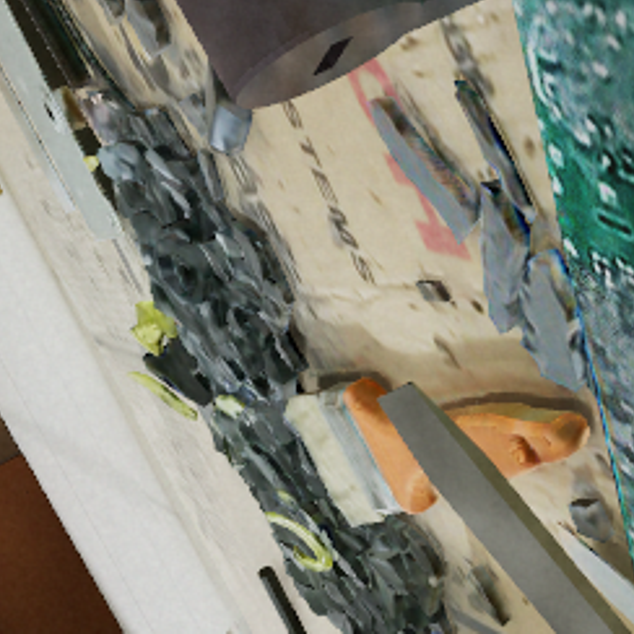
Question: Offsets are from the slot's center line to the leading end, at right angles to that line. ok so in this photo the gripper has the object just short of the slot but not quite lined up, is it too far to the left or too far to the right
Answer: too far to the left

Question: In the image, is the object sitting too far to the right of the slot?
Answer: No

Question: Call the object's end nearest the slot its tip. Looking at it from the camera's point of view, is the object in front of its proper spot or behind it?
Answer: front

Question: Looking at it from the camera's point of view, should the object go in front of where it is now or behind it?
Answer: behind

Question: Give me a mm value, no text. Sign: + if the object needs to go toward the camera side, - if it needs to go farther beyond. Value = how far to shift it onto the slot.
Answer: -5.9

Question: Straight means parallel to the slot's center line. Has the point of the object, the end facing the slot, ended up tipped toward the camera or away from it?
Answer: Toward the camera

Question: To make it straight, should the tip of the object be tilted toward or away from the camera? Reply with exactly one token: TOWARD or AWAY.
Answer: AWAY

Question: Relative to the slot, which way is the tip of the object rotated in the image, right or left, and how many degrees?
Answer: Left, 9 degrees
